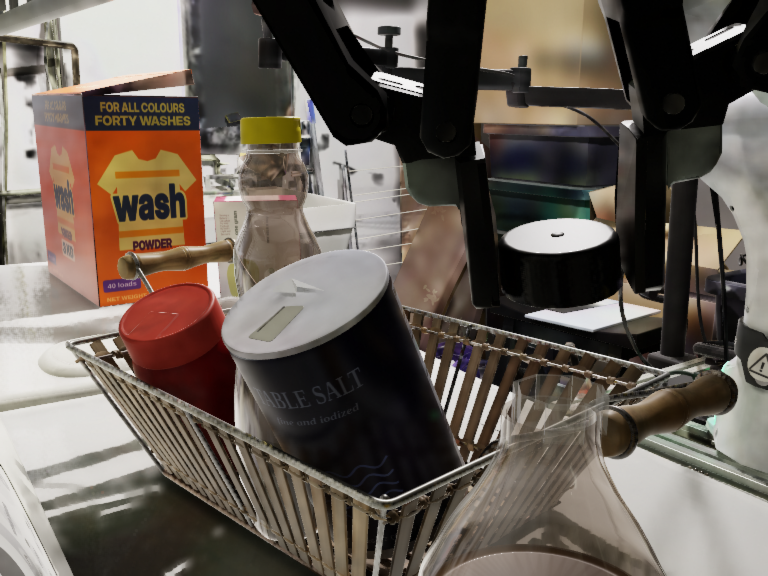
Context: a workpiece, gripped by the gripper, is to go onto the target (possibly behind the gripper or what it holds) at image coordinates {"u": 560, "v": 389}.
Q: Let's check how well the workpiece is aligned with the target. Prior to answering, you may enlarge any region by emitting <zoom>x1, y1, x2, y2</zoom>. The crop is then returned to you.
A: <zoom>390, 200, 700, 510</zoom>
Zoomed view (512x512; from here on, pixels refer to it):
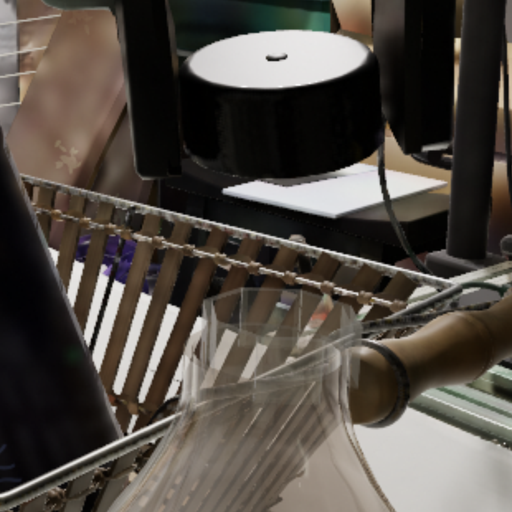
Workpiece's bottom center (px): (281, 140)
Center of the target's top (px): (280, 312)
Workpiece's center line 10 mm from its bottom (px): (279, 78)
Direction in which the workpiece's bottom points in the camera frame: [0.12, 0.92, 0.36]
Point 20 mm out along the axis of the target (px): (288, 187)
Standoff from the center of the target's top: 26.7 mm
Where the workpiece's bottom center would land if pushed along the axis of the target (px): (272, 306)
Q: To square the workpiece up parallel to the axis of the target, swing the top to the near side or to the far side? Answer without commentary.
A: Far side
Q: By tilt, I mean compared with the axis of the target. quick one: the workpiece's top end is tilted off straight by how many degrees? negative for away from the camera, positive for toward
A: +10°
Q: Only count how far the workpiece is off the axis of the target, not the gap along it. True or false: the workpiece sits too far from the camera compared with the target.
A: True
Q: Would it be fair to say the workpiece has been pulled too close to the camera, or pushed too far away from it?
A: pushed
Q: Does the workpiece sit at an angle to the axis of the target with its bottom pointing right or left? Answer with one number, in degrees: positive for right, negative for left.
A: 5
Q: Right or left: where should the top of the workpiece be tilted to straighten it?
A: right
